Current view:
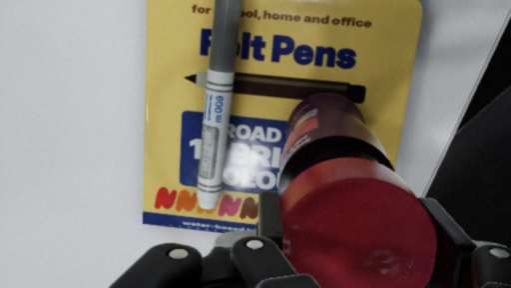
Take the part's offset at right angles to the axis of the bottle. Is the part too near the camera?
Yes
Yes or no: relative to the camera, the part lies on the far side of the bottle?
No
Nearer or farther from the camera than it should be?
nearer
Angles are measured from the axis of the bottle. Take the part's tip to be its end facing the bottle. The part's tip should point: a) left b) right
b
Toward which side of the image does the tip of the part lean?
Left
